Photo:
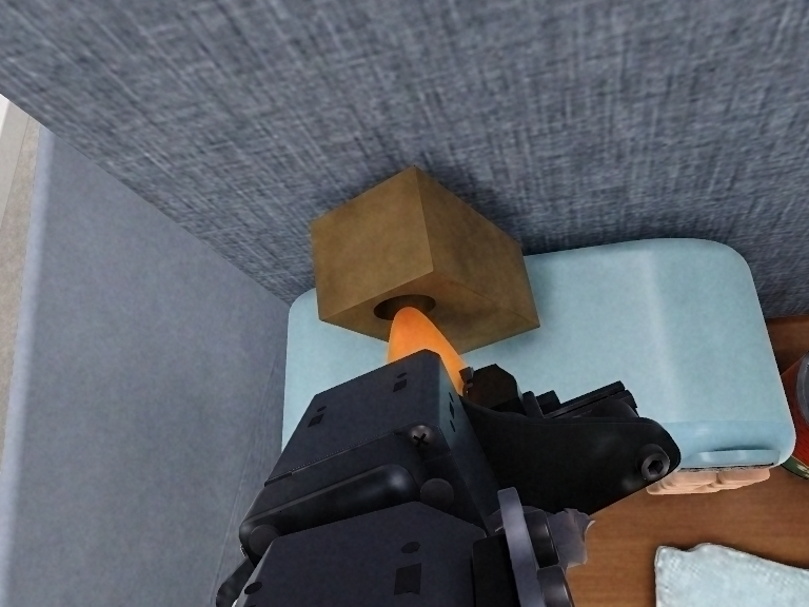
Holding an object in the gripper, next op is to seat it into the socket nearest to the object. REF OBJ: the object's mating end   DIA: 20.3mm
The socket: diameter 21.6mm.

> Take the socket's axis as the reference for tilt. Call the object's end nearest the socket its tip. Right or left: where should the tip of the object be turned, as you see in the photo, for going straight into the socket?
right
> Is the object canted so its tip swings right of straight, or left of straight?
Left
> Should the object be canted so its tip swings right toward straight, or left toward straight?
Right
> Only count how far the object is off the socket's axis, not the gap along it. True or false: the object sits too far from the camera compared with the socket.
False
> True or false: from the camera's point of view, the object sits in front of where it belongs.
True
